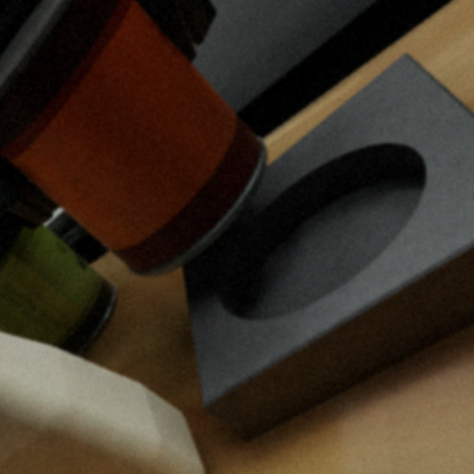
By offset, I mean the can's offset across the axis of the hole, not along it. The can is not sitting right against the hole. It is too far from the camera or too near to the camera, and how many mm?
Too far from the camera, by 26.8 mm.
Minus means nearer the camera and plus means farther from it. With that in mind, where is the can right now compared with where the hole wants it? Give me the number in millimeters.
+26.8 mm
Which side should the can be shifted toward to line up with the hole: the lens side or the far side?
the lens side
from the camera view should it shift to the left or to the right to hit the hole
to the right
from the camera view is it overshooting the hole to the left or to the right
to the left
